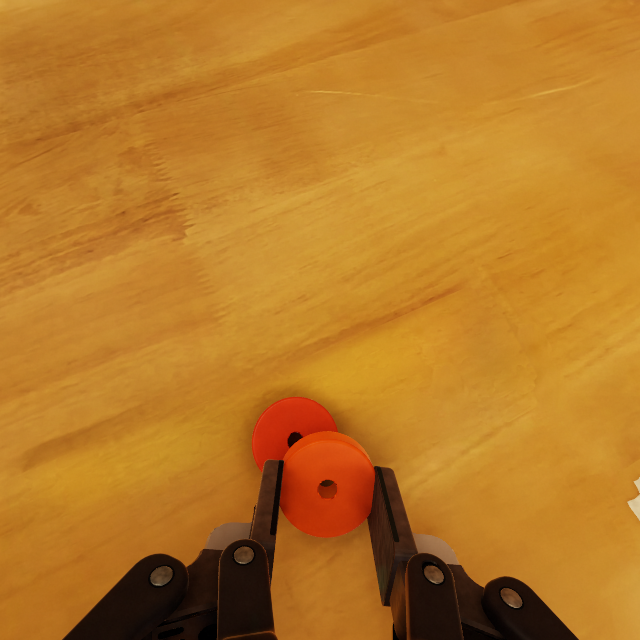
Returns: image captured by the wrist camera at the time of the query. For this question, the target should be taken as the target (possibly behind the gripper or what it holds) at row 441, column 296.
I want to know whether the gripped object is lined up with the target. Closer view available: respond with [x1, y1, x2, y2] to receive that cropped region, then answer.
[220, 360, 480, 620]
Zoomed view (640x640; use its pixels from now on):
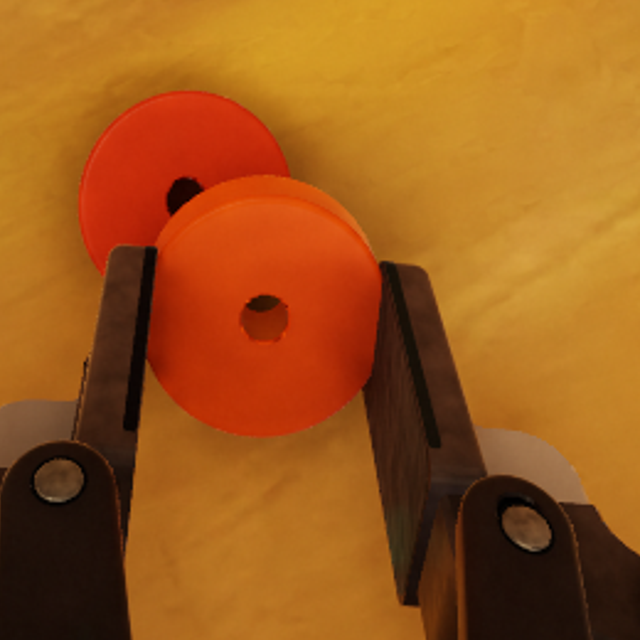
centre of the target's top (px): [187, 199]
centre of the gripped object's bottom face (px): [261, 288]
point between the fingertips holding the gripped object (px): [261, 299]
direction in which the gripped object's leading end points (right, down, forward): [-0.05, -0.05, 1.00]
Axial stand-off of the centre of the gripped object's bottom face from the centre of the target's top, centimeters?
Unclear when looking along the axis: probably 0.00 to 1.80 cm. A look from the side would settle it.
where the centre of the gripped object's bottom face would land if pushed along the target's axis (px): [251, 281]
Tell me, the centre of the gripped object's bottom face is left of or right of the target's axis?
right
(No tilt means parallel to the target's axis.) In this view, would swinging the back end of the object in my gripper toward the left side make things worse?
Yes
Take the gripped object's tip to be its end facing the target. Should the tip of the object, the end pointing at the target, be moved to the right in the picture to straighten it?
No
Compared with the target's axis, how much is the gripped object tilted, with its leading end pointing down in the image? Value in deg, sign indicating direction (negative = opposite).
-19
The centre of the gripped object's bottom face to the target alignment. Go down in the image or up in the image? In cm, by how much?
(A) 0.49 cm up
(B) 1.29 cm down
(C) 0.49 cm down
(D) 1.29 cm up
D
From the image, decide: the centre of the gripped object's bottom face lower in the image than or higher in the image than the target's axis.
lower
